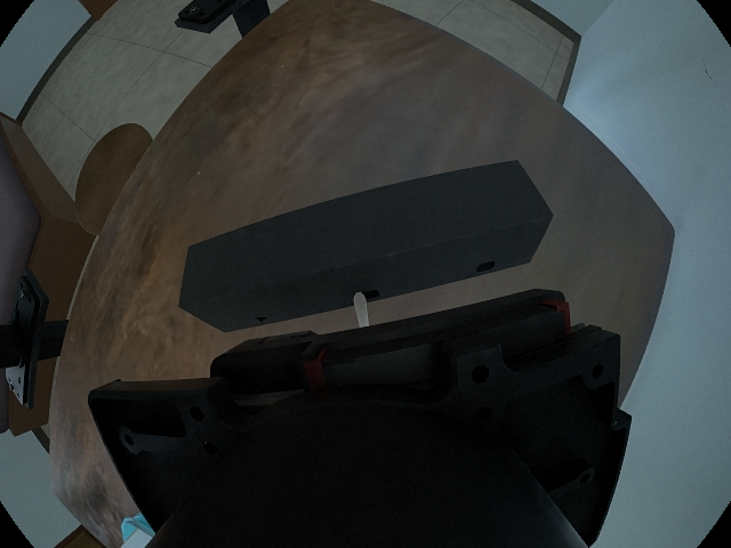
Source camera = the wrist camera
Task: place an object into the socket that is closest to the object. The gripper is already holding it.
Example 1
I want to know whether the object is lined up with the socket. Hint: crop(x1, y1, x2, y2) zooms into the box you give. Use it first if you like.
crop(300, 220, 420, 340)
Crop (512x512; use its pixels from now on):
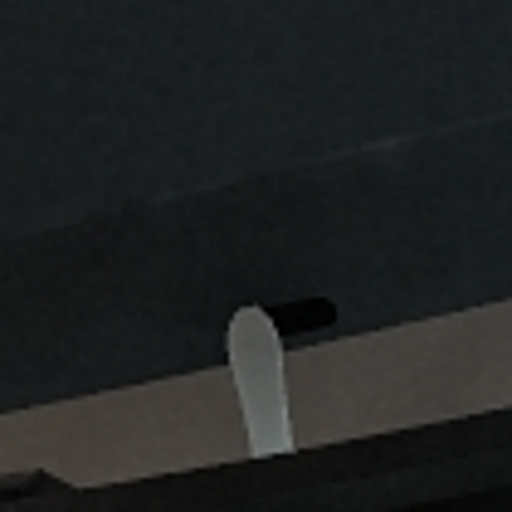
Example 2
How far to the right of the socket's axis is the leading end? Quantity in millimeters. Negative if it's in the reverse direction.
-6
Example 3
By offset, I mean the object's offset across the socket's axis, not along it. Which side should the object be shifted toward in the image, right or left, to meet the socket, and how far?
Right, 6 mm
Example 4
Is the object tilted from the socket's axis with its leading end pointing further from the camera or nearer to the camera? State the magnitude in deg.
further, 4°
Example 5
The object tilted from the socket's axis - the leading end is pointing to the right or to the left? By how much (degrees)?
left, 1°
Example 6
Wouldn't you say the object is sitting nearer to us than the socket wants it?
Yes
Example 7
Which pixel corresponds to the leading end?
(248, 312)
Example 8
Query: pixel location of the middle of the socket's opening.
(294, 318)
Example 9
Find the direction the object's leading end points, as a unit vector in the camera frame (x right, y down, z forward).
[-0.16, -0.81, 0.56]
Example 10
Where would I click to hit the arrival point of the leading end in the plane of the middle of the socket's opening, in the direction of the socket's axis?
(244, 289)
